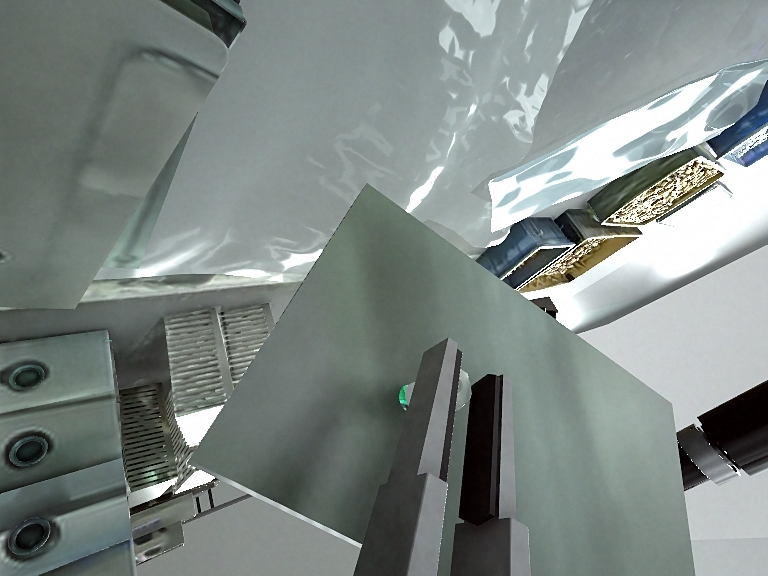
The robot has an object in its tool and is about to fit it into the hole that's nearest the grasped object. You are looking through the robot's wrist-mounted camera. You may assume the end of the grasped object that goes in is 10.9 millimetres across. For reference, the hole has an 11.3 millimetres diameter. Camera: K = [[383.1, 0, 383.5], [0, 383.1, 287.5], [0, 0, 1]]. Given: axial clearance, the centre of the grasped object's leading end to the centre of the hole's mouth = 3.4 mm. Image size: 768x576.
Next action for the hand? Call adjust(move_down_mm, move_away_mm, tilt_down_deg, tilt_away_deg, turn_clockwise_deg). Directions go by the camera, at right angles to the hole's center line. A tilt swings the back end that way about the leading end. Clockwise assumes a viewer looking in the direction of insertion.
adjust(0.1, 0.0, -3, -2, 0)

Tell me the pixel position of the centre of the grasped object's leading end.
[415, 396]

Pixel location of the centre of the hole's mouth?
[411, 398]

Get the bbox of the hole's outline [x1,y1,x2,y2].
[399, 384, 422, 412]

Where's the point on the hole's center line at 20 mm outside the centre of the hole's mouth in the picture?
[439, 387]

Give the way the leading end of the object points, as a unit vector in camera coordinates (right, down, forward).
[-0.52, 0.38, 0.77]
